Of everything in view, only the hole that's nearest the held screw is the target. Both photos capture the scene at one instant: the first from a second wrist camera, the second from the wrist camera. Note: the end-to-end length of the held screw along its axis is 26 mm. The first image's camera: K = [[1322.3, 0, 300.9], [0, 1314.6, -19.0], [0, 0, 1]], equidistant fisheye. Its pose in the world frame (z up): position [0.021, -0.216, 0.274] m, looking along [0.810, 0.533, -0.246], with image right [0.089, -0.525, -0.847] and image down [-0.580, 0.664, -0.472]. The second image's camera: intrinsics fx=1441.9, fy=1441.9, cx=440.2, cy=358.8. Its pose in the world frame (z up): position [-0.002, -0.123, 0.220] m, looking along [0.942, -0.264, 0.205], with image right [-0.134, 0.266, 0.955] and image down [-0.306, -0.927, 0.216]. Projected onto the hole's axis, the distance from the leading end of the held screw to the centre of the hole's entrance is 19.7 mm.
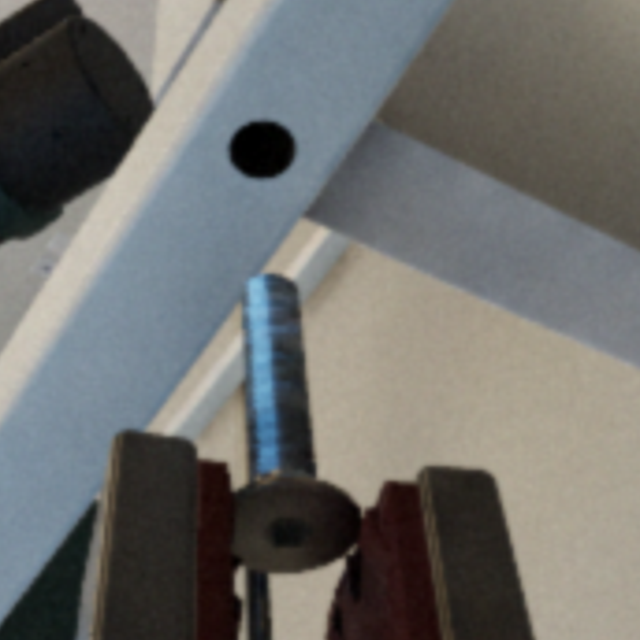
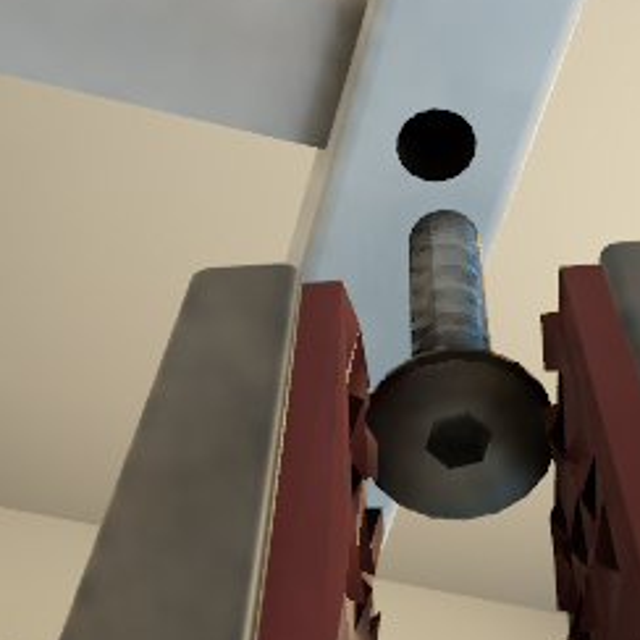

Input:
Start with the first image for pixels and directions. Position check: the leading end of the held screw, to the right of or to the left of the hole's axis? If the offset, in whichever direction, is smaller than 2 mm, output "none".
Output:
none

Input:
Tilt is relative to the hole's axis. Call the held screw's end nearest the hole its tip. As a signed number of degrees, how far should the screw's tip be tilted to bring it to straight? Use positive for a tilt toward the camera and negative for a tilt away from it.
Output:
-6°

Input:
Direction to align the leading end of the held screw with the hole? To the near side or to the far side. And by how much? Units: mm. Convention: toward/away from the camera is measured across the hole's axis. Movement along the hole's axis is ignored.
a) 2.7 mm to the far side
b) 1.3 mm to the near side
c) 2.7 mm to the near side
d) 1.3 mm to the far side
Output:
c

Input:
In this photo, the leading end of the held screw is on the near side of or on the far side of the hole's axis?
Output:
far side
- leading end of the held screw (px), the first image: (269, 290)
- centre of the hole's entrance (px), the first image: (262, 149)
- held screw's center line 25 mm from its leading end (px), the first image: (286, 524)
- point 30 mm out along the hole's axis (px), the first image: (280, 339)
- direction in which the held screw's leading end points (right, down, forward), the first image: [-0.06, -0.46, 0.89]
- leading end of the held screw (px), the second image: (444, 238)
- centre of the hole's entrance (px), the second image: (436, 145)
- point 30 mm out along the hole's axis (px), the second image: (458, 358)
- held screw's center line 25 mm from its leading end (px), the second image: (458, 433)
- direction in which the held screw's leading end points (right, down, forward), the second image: [-0.03, -0.48, 0.88]
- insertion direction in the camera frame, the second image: [-0.05, -0.56, 0.82]
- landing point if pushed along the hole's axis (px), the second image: (431, 114)
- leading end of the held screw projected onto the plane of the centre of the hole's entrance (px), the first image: (259, 174)

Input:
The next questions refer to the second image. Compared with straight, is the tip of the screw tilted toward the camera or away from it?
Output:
The tip is tilted 6° away from the camera.

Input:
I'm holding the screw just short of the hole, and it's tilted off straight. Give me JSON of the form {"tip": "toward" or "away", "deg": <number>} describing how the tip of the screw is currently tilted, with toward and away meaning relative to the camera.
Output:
{"tip": "away", "deg": 6}
